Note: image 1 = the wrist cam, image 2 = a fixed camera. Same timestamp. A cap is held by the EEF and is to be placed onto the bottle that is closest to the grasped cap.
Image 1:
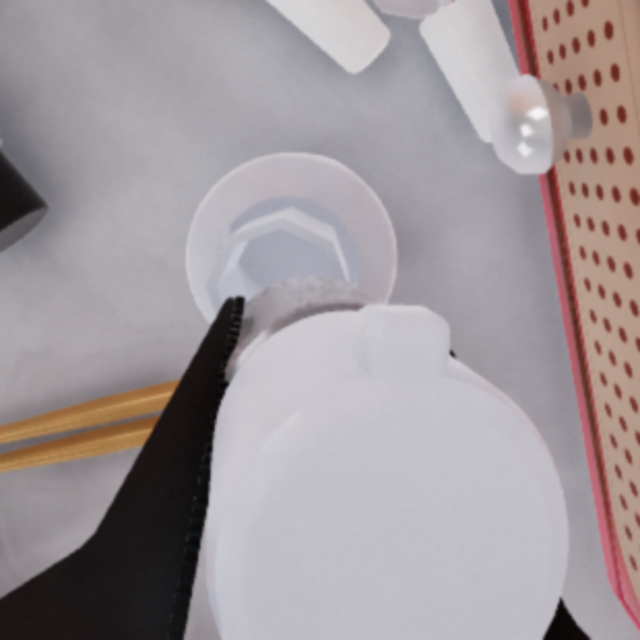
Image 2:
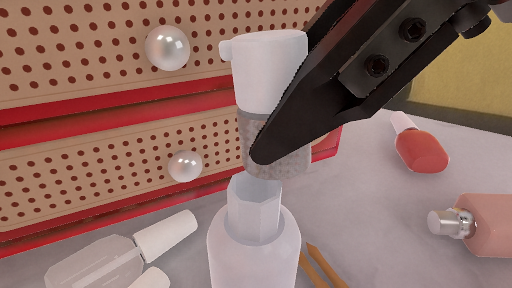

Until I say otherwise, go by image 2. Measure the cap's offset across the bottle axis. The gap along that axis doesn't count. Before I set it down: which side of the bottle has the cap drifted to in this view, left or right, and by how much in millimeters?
Right, 8 millimeters

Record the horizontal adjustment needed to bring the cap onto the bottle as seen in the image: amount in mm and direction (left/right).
8 mm left

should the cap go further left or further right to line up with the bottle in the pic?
further left

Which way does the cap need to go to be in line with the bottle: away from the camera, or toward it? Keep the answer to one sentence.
It needs to go toward the camera.

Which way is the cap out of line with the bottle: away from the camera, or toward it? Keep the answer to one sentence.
It is out of line away from the camera.

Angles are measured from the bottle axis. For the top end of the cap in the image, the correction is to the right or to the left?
right

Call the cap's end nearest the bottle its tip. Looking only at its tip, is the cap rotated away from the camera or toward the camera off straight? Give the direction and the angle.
Toward the camera, 8°

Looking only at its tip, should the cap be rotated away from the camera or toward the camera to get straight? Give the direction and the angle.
Away from the camera, 8°
